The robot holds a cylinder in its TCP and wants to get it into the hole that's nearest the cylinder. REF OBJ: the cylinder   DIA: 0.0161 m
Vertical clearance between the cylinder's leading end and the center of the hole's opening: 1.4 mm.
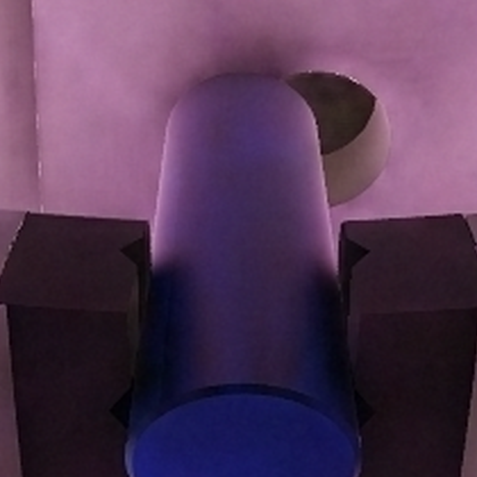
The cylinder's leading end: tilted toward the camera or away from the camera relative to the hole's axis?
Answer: toward
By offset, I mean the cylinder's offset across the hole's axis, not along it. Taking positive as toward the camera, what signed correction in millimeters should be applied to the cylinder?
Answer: -2.2 mm
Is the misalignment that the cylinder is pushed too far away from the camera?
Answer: No
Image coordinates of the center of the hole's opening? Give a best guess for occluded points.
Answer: [313, 142]
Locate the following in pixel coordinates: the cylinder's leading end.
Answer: [241, 135]
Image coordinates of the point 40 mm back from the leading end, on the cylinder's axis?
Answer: [242, 383]
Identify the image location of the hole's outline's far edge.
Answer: [317, 209]
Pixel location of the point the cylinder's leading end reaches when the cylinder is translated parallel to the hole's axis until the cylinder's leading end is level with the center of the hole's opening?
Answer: [241, 130]
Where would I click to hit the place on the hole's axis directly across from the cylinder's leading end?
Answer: [314, 148]
